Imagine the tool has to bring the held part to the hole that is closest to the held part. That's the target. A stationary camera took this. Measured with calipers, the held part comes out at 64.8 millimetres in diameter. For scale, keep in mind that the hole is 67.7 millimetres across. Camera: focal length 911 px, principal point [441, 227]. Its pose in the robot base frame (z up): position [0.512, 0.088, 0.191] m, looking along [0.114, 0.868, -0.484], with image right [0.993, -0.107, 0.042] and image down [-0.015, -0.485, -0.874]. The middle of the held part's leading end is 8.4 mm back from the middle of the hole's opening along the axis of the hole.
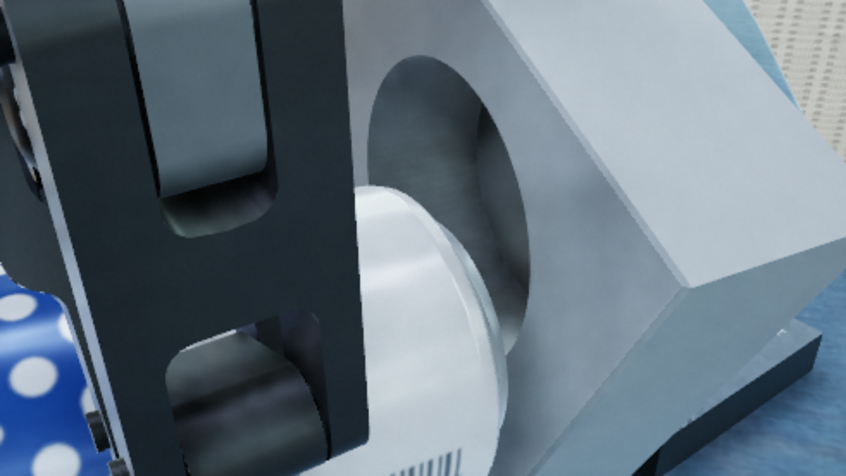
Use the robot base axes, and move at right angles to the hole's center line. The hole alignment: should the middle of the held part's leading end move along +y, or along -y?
+y

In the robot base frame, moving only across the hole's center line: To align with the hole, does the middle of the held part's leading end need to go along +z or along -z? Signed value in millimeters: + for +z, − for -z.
16.9

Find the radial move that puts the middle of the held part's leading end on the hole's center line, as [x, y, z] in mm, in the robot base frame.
[-7.1, 15.7, 16.9]

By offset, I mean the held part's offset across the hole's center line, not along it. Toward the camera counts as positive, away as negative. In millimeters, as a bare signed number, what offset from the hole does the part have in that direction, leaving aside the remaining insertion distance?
4.0

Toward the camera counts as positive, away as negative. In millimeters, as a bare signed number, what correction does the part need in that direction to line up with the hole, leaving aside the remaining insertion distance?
-4.0

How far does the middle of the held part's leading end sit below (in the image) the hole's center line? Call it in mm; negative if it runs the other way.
23.8

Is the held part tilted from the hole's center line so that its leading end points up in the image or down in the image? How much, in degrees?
0°

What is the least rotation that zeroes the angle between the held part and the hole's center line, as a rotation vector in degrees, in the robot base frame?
[0, 0, 0]

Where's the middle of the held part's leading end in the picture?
[441, 332]

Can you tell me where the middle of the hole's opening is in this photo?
[437, 215]

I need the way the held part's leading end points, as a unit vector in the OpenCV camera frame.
[0.86, -0.21, 0.46]

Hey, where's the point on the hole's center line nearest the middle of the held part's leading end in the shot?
[403, 223]
